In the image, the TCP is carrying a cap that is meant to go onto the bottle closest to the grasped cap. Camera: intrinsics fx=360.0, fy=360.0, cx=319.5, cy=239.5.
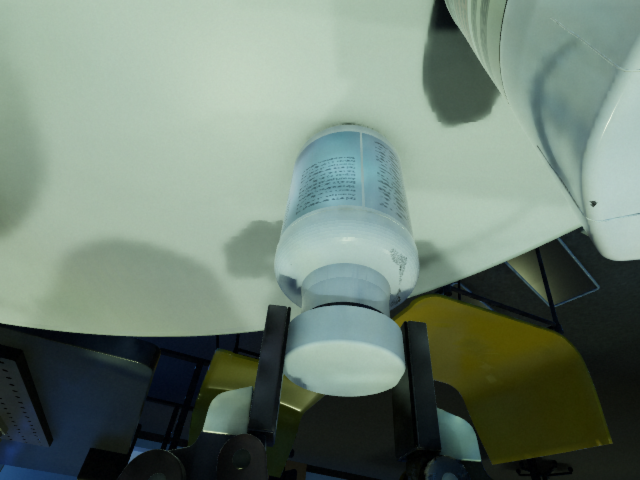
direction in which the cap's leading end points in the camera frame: [0.06, -0.71, 0.70]
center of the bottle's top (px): (345, 327)
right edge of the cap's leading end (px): (402, 340)
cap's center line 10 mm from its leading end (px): (343, 366)
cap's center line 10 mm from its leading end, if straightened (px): (343, 366)
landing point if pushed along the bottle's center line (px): (343, 331)
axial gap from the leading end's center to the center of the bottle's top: 2.7 mm
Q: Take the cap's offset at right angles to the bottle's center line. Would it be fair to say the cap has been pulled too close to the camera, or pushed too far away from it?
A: pushed
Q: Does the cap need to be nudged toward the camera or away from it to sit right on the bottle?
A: Toward it
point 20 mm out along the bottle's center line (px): (344, 386)
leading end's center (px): (343, 338)
